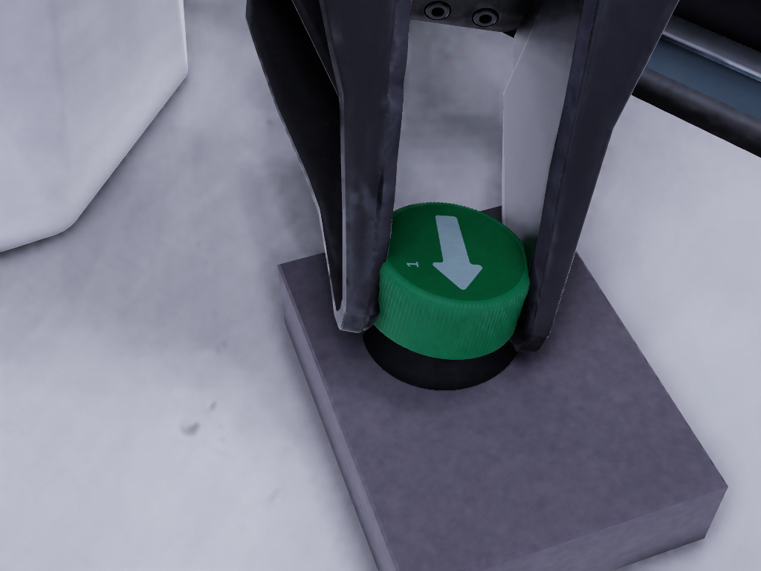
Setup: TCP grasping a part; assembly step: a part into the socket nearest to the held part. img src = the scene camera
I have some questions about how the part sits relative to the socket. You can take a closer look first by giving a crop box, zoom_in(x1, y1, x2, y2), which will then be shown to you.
zoom_in(270, 210, 580, 520)
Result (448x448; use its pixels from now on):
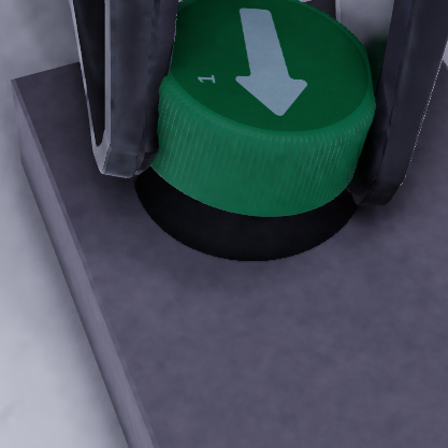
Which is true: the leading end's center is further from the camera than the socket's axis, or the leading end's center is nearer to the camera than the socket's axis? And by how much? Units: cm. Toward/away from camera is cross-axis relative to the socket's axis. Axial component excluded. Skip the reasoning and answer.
0.28 cm nearer
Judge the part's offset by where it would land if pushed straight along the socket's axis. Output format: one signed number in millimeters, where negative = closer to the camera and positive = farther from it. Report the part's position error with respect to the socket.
-2.8
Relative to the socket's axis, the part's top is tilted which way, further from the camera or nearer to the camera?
Further
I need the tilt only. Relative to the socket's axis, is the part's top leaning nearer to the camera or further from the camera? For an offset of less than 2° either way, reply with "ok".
Further
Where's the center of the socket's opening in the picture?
x=248, y=165
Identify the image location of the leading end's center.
x=244, y=132
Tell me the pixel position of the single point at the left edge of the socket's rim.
x=132, y=159
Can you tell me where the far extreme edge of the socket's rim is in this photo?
x=253, y=78
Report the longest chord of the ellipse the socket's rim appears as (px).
235
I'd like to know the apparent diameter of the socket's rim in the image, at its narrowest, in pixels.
182
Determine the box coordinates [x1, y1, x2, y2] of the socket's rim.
[132, 78, 366, 260]
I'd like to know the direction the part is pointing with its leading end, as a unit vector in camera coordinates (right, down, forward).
[-0.17, 0.73, 0.66]
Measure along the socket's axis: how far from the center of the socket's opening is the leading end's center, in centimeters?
1.01 cm
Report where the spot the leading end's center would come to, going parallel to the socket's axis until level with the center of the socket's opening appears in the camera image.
x=242, y=181
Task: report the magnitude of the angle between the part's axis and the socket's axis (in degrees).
13
